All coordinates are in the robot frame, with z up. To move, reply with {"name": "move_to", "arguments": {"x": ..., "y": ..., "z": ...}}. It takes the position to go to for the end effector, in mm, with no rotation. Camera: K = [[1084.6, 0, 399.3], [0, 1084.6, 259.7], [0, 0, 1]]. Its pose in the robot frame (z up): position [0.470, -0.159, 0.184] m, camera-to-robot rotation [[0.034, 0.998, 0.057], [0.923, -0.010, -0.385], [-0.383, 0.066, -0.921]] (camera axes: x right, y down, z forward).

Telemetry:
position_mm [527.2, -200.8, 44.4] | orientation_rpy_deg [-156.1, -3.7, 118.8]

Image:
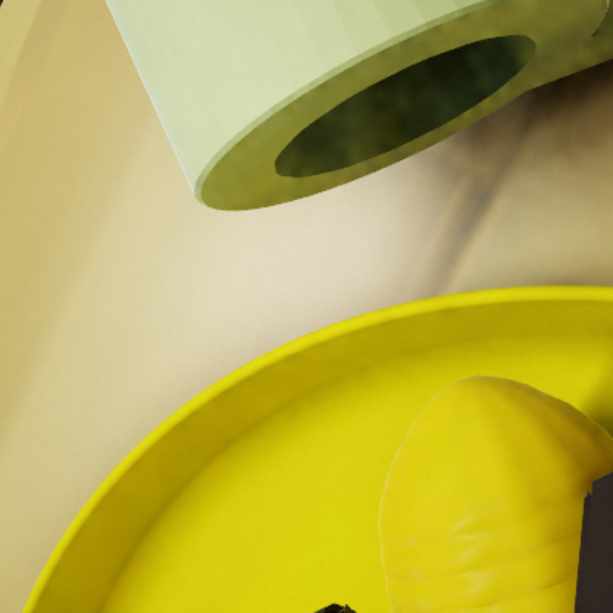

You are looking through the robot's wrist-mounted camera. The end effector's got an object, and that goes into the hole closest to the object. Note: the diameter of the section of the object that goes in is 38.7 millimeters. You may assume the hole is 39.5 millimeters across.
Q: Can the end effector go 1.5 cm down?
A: {"name": "move_to", "arguments": {"x": 527.2, "y": -200.8, "z": 29.4}}
